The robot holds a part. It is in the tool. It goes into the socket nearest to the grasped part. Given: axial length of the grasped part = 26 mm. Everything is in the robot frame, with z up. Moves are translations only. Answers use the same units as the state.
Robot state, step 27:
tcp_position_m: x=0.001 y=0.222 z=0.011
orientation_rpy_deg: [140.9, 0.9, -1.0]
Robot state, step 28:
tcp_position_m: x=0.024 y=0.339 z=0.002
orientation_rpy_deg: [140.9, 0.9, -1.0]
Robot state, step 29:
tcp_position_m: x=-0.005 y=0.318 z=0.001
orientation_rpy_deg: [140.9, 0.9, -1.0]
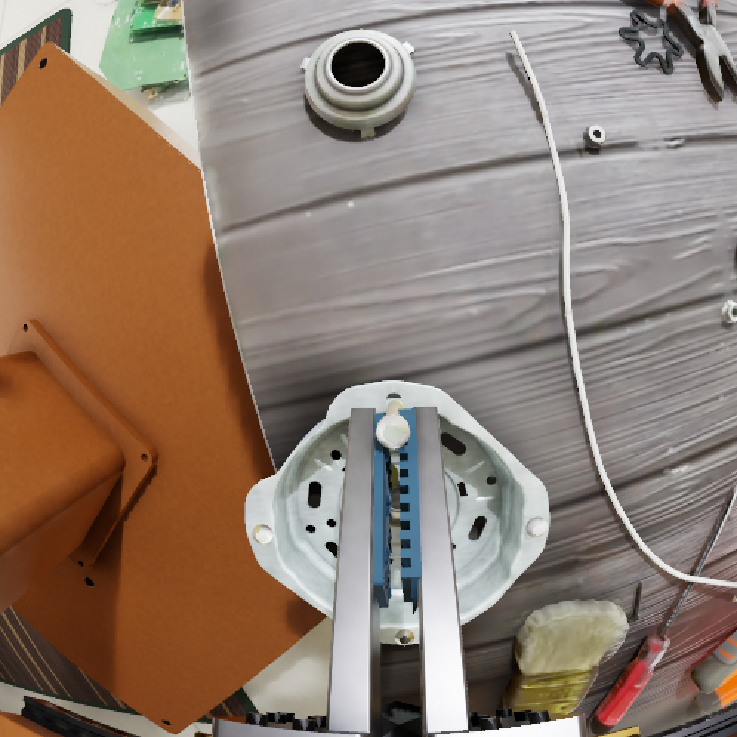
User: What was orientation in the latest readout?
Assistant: [140.9, 0.9, -1.0]
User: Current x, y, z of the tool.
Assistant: x=-0.005 y=0.318 z=0.001
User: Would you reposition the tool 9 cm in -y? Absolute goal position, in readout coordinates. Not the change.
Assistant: x=-0.005 y=0.228 z=0.001
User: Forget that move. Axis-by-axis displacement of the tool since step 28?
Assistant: x=-0.029 y=-0.021 z=-0.001
